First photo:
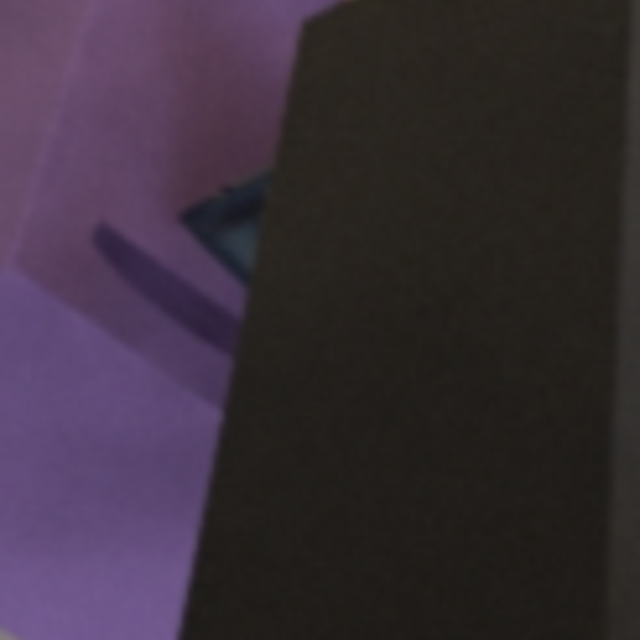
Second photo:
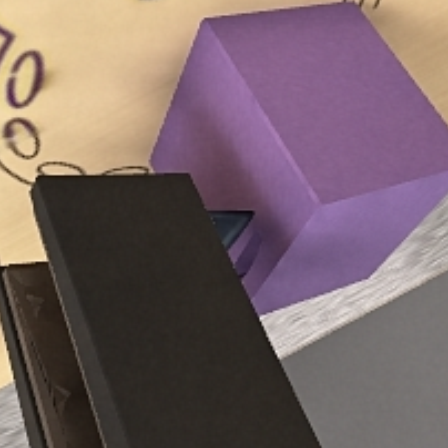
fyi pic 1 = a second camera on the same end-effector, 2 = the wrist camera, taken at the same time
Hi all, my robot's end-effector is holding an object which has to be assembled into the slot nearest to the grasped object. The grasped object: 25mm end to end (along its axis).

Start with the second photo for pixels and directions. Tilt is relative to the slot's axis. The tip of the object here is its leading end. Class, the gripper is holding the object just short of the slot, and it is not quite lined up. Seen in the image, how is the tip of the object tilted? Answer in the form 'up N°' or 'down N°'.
down 13°
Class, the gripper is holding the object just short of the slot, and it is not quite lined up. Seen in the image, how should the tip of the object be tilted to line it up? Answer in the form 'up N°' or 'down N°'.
up 13°
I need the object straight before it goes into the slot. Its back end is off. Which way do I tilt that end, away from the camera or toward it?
Away from the camera.
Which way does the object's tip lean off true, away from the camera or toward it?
Away
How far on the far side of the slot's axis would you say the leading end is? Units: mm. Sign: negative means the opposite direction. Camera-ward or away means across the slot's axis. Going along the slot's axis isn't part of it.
-1.6
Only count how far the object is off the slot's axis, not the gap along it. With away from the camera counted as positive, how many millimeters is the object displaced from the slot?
-1.6 mm
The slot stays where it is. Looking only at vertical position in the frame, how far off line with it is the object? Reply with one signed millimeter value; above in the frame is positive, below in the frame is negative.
+4.9 mm
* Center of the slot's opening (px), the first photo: (190, 308)
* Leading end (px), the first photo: (249, 284)
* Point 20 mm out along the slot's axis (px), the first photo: (395, 197)
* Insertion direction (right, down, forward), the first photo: [-0.70, 0.46, 0.55]
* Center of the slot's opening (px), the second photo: (244, 263)
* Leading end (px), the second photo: (235, 237)
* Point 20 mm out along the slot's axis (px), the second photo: (148, 292)
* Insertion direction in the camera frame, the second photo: [0.86, -0.23, 0.47]
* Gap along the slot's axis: 1.2 mm
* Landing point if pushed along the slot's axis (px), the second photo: (240, 236)
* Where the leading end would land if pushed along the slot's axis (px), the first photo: (238, 291)
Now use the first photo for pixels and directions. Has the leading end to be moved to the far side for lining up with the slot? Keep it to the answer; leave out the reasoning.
No
